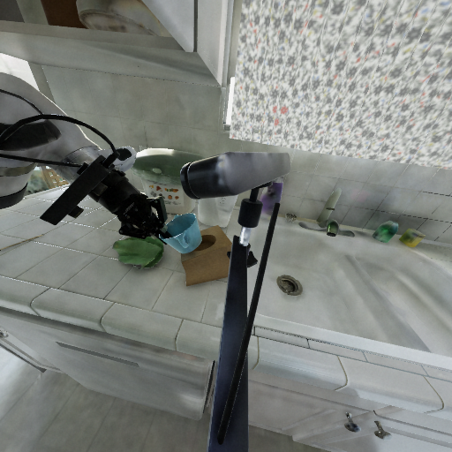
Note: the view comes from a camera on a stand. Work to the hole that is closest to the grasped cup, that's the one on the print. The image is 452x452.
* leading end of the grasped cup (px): [190, 244]
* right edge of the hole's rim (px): [215, 237]
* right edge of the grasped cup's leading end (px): [201, 237]
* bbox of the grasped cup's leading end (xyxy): [179, 235, 202, 253]
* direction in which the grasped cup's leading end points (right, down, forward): [0.37, 0.76, 0.54]
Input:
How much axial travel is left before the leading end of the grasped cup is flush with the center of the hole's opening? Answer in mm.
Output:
Can't tell exactly at this size: probably 0 to 39 mm. A closer look would settle it.
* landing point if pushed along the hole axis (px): [191, 247]
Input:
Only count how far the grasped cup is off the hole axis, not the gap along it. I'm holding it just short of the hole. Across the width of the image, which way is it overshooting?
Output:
To the left.
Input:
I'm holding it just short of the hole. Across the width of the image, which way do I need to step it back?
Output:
To the right.
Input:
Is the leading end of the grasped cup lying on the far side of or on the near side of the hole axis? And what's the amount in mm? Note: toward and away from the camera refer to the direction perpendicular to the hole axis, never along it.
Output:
Unclear from this view: probably between 26.0 mm to the near side and 2.0 mm to the near side. I'd look again from closer, or from another side.
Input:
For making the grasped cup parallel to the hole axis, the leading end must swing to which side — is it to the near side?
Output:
yes
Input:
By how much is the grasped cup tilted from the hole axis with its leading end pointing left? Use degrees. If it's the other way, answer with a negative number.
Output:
-12
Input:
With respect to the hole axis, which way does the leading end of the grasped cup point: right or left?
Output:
right
